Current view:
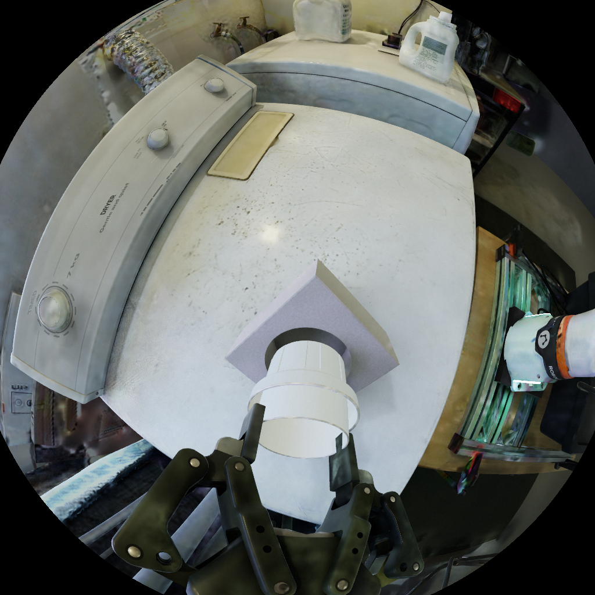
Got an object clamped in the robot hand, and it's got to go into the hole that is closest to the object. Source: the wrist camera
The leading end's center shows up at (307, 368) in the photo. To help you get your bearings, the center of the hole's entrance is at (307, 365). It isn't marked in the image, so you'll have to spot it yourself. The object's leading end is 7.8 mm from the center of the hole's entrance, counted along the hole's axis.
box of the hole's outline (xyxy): [264, 327, 351, 395]
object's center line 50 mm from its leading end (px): (302, 421)
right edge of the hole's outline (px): (350, 369)
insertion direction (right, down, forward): [0.12, -0.37, 0.92]
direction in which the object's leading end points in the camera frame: [0.10, -0.46, 0.88]
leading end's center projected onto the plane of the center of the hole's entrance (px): (308, 362)
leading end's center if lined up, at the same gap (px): (306, 371)
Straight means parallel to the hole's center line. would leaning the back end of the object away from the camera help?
no
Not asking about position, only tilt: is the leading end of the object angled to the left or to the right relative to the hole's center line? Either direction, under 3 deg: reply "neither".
neither
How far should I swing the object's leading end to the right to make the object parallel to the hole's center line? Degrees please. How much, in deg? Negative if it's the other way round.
1
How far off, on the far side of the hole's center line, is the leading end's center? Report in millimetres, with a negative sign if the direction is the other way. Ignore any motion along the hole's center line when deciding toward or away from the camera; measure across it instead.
-3.5
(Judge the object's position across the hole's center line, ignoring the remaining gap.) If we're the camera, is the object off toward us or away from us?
toward us
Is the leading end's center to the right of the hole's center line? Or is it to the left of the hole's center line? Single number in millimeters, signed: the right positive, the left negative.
0.3
